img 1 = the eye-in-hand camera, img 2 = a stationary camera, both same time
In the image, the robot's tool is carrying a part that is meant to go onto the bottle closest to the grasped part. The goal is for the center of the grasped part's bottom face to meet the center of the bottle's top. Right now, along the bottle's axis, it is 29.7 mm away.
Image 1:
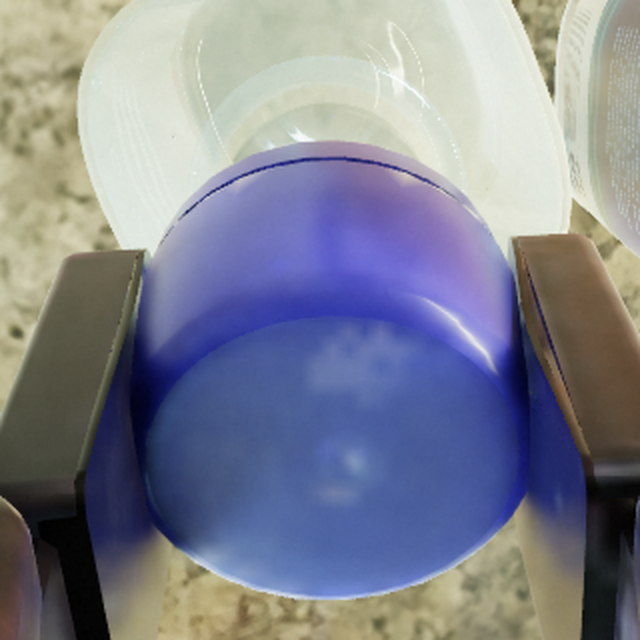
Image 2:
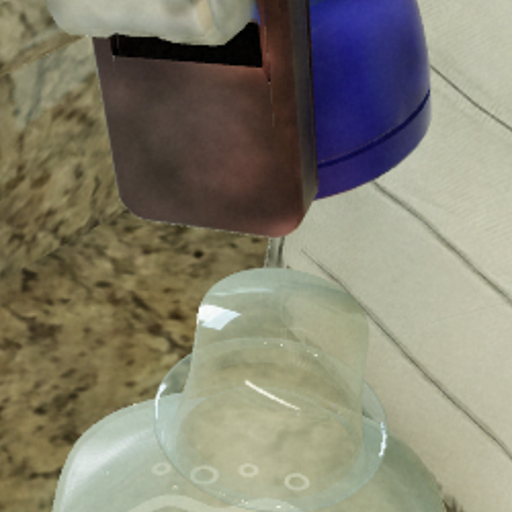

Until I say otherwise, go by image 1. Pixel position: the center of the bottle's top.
(326, 229)

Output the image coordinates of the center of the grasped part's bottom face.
(328, 291)

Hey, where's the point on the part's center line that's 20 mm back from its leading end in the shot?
(333, 451)

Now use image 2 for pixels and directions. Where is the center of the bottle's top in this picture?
(282, 323)

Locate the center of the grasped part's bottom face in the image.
(311, 142)

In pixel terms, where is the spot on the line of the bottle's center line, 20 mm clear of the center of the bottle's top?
(299, 204)

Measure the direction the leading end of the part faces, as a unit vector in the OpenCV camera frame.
[0.32, 0.81, 0.49]

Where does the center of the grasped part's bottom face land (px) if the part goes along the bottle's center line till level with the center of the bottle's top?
(285, 325)

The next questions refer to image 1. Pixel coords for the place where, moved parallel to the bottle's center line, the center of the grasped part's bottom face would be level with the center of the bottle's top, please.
(329, 224)

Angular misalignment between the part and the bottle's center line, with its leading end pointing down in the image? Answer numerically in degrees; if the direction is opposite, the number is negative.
-20

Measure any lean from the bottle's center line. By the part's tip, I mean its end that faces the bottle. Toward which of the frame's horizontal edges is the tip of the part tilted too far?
Toward the top edge

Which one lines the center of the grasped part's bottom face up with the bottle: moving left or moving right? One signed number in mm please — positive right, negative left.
0

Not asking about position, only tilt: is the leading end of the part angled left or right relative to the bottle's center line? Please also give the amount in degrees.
Left, 1 degree

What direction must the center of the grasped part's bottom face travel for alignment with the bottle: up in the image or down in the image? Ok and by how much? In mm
0 mm

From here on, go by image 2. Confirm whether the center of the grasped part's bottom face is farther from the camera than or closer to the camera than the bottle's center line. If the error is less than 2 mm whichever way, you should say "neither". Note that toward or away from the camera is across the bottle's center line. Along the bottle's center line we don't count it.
neither

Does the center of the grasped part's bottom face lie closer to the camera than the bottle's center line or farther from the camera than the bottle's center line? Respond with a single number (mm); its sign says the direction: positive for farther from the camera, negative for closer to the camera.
0
